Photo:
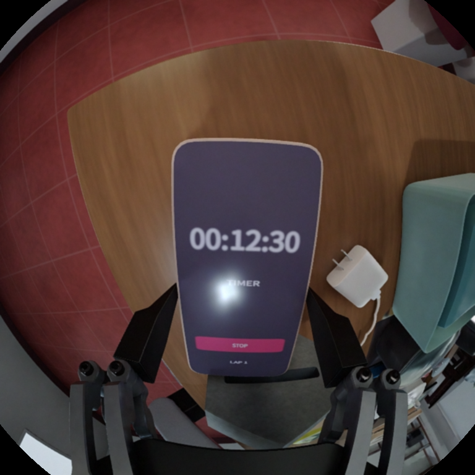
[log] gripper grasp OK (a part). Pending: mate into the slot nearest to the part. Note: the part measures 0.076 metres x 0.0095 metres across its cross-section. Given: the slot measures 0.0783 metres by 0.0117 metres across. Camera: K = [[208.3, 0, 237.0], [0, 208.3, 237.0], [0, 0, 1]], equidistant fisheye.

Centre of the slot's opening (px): [273, 376]
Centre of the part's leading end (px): [238, 373]
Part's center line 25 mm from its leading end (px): [239, 353]
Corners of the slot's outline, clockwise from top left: [224, 371], [316, 366], [320, 376], [224, 383]
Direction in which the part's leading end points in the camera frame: [-0.03, 0.96, 0.28]
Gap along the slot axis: 3.1 mm
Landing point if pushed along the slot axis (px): [238, 375]
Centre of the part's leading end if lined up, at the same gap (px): [274, 374]

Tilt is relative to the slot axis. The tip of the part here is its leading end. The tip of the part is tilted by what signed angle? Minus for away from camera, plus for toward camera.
+3°

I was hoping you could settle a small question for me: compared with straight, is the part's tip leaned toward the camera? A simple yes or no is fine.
Yes

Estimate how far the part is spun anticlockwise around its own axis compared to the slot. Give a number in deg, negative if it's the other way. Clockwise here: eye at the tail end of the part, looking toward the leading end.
-3

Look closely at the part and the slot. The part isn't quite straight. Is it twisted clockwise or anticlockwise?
clockwise

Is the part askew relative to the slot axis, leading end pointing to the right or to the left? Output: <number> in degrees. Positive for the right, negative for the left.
1

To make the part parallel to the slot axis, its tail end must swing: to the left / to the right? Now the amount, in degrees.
1° right

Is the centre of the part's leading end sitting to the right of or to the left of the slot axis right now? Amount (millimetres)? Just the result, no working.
28.0 mm left

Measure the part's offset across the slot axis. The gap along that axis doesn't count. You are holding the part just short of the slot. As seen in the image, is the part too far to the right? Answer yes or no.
No
